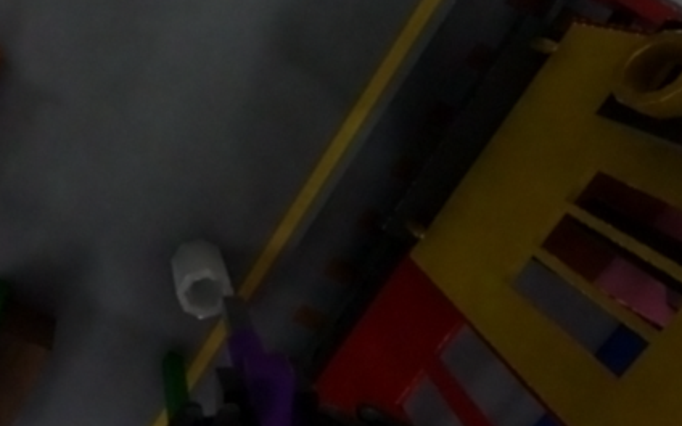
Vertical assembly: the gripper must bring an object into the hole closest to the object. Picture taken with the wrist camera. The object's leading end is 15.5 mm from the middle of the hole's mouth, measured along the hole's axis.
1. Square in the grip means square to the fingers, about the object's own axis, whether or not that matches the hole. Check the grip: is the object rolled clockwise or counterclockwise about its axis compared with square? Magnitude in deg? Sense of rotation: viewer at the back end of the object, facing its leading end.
Counterclockwise, 1°

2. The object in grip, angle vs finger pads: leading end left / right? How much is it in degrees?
0°

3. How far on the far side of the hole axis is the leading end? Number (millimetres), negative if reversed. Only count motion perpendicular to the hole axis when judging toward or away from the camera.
-5.0

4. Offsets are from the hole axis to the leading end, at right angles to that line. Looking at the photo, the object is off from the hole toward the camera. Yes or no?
Yes

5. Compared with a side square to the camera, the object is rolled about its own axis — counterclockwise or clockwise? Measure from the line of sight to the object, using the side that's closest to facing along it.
Clockwise

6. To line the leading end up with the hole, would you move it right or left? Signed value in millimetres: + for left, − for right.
8.8

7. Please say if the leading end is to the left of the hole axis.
No
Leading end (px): [230, 301]
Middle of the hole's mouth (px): [205, 293]
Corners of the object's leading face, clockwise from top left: [222, 293], [240, 293], [239, 308], [221, 309]
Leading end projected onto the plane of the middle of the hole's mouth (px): [223, 278]
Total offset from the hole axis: 10.2 mm
